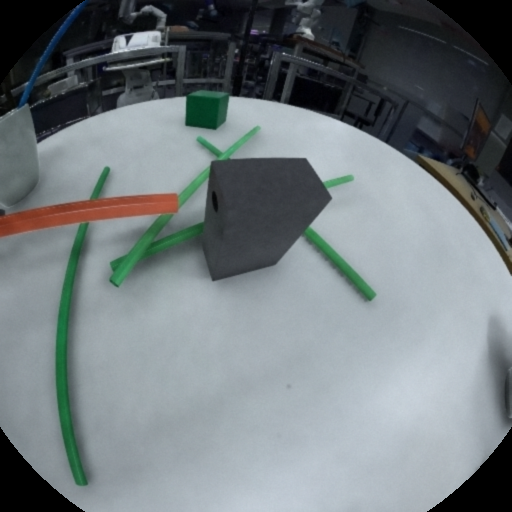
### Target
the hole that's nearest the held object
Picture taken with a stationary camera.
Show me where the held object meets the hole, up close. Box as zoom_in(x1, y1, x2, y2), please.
zoom_in(80, 90, 250, 260)
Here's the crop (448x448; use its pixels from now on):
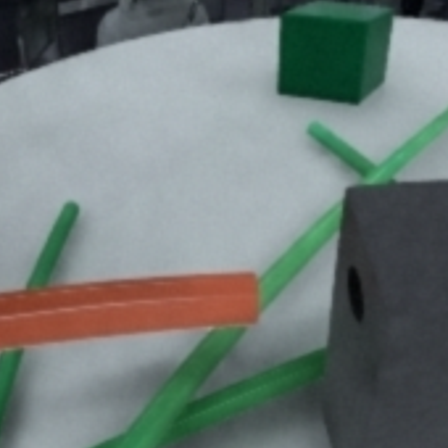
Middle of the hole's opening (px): [355, 294]
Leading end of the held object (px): [253, 298]
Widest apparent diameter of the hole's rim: 58 px
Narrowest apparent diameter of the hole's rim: 14 px
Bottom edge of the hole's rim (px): [359, 323]
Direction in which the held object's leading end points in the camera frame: [0.83, -0.13, 0.54]
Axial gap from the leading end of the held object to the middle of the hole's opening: 14.3 mm
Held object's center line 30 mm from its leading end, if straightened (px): [54, 342]
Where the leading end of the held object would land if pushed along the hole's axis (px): [349, 282]
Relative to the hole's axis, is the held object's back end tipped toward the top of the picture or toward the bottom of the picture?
Up
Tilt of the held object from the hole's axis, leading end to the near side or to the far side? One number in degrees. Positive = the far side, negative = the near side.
+10
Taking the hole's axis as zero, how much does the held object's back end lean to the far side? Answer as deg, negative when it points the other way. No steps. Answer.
-10
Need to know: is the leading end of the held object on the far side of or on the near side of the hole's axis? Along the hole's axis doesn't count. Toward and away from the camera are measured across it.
Far side
